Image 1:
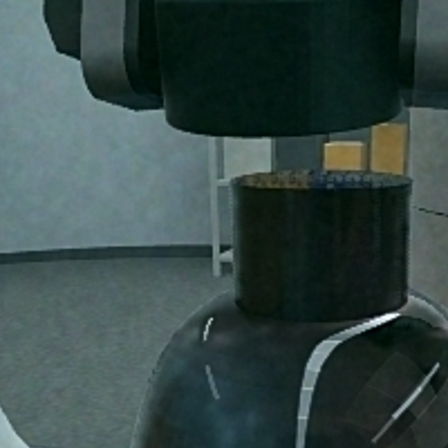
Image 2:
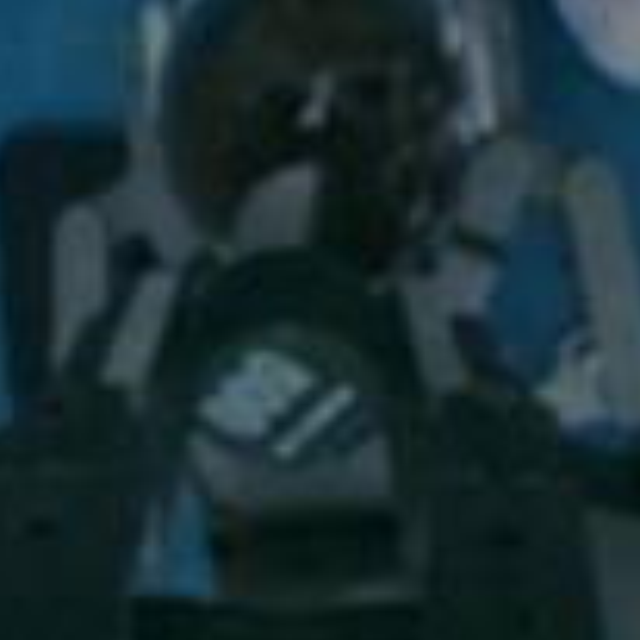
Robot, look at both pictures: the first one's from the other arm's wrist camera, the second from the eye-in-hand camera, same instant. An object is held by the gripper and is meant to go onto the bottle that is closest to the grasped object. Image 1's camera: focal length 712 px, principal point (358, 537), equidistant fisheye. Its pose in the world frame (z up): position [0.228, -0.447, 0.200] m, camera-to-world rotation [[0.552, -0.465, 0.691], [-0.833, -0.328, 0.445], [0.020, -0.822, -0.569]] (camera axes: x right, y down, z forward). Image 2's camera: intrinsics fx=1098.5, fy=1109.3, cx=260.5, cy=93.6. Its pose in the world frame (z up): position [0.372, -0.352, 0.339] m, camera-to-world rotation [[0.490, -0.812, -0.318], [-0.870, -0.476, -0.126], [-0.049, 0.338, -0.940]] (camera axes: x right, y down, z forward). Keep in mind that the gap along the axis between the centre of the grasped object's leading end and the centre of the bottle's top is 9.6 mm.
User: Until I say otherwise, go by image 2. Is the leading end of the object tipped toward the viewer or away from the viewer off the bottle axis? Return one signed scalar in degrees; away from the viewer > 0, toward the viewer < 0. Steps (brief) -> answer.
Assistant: Leading end at (288, 319)
10 mm back along its center line: (287, 372)
If it were straight, that would be at (286, 358)
The difference has a component of 14.8 px away from the viewer
At about 6.3 px/mm, that's 14.8 / 6.3 = 2.3 mm
Its rear end leans asin(2.3 / 10) = 13° that way, so its leading end points toward the viewer
Final answer: -13
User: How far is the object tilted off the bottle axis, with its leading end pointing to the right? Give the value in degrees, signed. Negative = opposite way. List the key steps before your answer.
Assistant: Leading end at (288, 319)
10 mm back along its center line: (287, 372)
If it were straight, that would be at (286, 358)
The difference has a component of 1.2 px to the right
At about 7.28 px/mm, that's 1.2 / 7.28 = 0.2 mm
Its rear end leans asin(0.2 / 10) = 1° that way, so its leading end points to the left
Final answer: -1
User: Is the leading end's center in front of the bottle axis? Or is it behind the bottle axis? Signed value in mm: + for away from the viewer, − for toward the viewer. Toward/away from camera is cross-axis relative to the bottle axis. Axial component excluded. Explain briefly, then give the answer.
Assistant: Image 2: leading end at (288, 319), bottle at (313, 239)
Image 1: leading end at (284, 107), bottle at (321, 176)
Let g be the gap along the axis, d the offset away from image 2's camera, and s the offset to the right in image 2
s ≈ -3.4 mm
In image 2 it looks 11.5 mm out along the axis: 0.46 g + 0.89 d + 0.02 s = 11.5
In image 1 it looks 8.8 mm out along the axis: 1.0 g - 0.1 d - 0.01 s = 8.8
Solving: g = 9.6 mm, d = 8.1 mm
Final answer: 8.1
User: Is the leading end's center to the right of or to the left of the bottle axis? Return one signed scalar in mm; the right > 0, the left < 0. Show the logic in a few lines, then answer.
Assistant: Leading end at (288, 319), bottle at (313, 239)
Gap along the axis ≈ 9.6 mm
Pushed straight on, it lands at (289, 286)
Its miss has a component of 22.3 px to the left
Scale that way ≈ 6.57 px/mm
Offset = 22.3 / 6.57 = 3.4 mm
Final answer: -3.4
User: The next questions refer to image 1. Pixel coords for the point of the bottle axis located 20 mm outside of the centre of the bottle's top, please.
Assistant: (323, 30)
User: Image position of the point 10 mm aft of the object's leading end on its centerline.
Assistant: (282, 27)
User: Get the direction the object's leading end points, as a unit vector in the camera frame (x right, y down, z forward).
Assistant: [-0.02, 0.67, 0.75]
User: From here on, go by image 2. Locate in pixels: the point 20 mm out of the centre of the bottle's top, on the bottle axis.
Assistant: (312, 309)
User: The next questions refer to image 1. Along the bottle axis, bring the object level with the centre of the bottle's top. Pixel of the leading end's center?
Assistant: (284, 183)
